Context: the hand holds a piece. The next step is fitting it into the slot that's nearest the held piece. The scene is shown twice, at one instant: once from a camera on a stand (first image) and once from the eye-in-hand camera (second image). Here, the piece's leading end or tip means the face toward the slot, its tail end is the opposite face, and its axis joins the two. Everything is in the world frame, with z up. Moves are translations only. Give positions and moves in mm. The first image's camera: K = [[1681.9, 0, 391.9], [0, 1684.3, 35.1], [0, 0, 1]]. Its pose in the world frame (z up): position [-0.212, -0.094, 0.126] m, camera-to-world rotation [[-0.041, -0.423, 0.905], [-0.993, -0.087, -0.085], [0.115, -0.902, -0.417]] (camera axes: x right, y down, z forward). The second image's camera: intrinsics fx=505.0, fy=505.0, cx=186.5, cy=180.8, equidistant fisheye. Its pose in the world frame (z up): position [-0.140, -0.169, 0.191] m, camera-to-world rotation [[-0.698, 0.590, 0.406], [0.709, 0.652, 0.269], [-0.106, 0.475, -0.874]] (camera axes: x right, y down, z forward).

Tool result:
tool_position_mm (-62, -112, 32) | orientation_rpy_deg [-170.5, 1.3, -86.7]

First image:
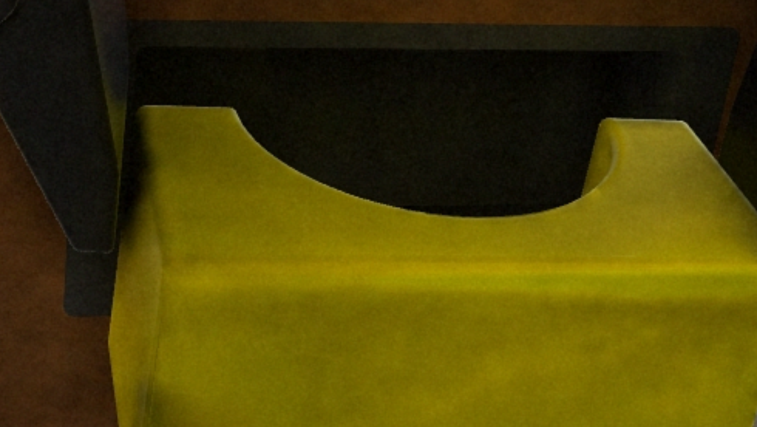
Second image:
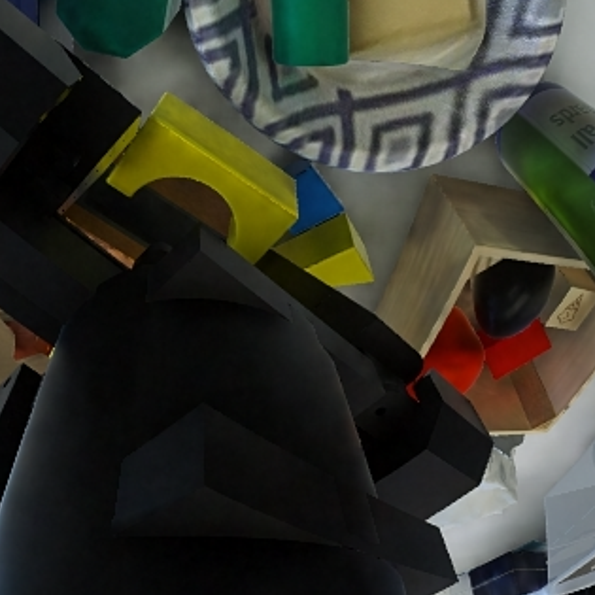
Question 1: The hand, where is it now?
(-62, -112, 32)
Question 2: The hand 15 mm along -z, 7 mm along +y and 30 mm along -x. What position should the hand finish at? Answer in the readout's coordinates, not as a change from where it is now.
(-92, -105, 17)
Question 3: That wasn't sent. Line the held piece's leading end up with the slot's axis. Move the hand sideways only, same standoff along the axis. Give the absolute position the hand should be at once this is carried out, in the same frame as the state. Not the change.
(-62, -114, 33)
